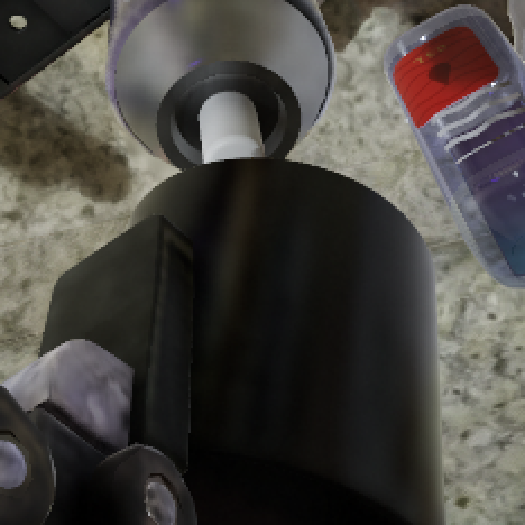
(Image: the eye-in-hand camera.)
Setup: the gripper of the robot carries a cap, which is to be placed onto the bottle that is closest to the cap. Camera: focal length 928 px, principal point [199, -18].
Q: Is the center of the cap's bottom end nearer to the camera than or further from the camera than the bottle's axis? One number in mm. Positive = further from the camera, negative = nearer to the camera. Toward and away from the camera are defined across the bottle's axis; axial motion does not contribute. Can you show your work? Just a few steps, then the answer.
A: Leading end at [275, 272], bottle at [235, 164]
Gap along the axis ≈ 27.8 mm
Pushed straight on, it lands at [256, 170]
Its miss has a component of 9.9 px further from the camera
Scale that way ≈ 4.27 px/mm
Offset = 9.9 / 4.27 = 2.3 mm
Answer: 2.3
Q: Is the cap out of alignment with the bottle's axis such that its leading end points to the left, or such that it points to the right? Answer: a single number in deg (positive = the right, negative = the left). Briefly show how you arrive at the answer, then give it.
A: Leading end at [275, 272]
30 mm back along its center line: [251, 444]
If it were straight, that would be at [304, 426]
The difference has a component of 54.6 px to the left
At about 7.27 px/mm, that's 54.6 / 7.27 = 7.5 mm
Its rear end leans asin(7.5 / 30) = 14° that way, so its leading end points to the right
Answer: 14
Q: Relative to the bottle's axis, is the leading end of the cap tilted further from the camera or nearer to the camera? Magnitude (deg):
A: Nearer, 7 degrees
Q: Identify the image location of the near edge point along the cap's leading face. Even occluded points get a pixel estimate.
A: [251, 156]
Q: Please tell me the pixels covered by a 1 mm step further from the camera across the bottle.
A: 4.3
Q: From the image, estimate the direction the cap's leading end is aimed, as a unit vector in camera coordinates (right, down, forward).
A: [0.17, -0.54, 0.82]
